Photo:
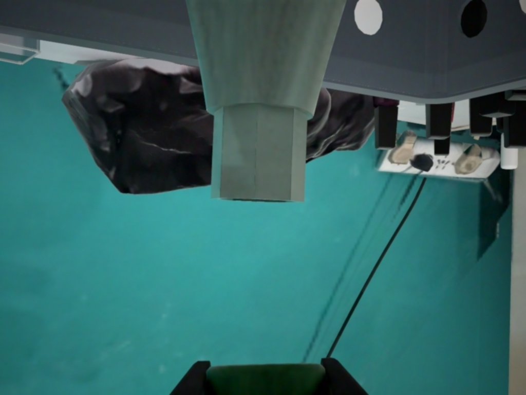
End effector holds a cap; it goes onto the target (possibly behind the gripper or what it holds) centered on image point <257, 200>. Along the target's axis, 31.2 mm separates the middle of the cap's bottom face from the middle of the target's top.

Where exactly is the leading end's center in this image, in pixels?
[265, 364]
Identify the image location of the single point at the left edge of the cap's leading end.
[205, 365]
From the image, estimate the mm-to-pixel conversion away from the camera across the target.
0.2
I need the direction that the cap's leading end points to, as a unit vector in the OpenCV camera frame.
[-0.02, -0.95, 0.30]
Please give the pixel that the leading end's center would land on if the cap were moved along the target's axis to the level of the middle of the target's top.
[271, 200]
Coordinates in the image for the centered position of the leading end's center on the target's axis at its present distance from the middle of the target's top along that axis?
[250, 363]
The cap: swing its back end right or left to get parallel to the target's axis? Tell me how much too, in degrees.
Left, 3.4°
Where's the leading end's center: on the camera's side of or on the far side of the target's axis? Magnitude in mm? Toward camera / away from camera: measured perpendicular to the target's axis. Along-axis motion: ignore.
Hard to tell from this view: probably between 13.0 mm to the camera's side and 9.0 mm to the far side. A closer look or another angle would help.
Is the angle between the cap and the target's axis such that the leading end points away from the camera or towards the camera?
Away
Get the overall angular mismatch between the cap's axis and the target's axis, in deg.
15.5°
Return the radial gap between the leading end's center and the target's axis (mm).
2.8 mm
